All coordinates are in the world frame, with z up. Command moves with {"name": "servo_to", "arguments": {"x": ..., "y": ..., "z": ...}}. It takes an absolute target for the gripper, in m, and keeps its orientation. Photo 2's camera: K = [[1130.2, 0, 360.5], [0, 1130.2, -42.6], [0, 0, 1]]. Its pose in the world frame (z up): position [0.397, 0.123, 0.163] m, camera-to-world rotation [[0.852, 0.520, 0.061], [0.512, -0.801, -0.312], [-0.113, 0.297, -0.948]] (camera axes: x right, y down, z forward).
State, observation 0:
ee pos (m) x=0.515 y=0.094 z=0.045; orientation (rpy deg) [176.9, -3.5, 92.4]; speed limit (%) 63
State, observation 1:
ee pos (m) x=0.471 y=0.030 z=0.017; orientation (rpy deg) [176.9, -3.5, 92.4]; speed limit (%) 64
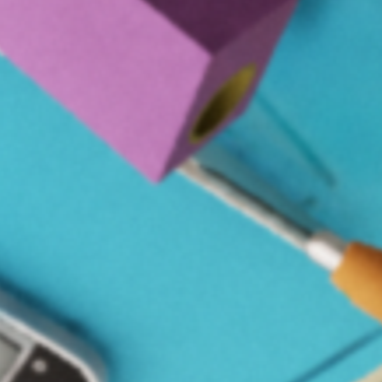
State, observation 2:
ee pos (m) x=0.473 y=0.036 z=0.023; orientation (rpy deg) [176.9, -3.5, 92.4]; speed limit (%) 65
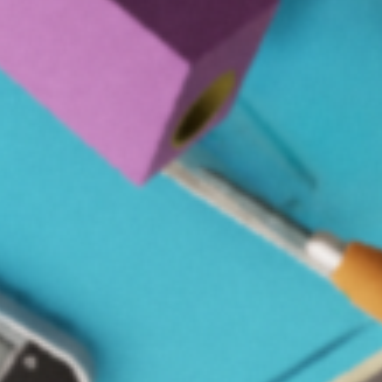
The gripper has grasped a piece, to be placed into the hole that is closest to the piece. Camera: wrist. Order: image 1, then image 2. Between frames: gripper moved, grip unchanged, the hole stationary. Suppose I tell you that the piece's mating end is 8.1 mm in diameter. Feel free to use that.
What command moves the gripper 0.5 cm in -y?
{"name": "servo_to", "arguments": {"x": 0.473, "y": 0.031, "z": 0.023}}
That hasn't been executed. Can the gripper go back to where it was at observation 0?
{"name": "servo_to", "arguments": {"x": 0.515, "y": 0.094, "z": 0.045}}
